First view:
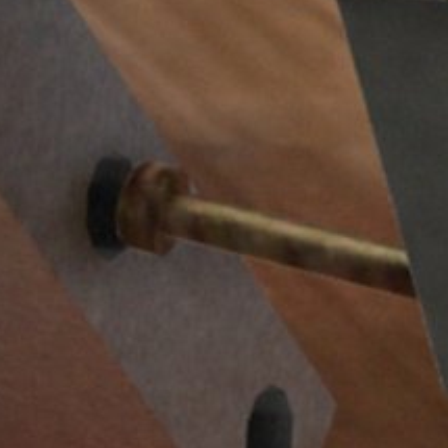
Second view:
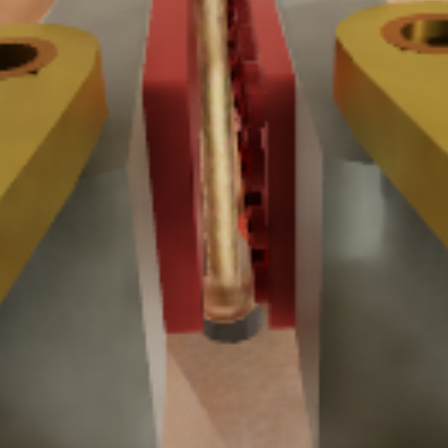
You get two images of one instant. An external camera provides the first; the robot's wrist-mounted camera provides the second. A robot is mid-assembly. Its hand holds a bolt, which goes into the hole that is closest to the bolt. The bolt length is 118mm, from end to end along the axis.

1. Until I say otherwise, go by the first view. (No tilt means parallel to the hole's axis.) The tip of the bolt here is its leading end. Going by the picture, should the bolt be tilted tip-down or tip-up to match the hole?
tip-down
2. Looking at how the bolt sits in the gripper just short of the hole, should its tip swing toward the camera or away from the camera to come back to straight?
Its tip should swing 6° away from the camera.
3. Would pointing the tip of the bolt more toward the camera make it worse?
Yes
